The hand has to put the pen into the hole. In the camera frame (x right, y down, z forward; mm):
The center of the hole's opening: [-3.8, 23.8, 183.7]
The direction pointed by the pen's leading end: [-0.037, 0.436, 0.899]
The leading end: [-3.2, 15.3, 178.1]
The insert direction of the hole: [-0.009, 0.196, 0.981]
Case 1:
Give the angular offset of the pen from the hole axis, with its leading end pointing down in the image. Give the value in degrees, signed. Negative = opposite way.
15

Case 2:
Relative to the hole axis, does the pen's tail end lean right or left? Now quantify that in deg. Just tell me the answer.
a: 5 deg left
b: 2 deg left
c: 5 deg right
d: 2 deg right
d

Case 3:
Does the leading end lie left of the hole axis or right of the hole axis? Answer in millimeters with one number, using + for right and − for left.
0.5

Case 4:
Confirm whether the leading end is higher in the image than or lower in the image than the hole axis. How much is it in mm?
7.3 mm higher
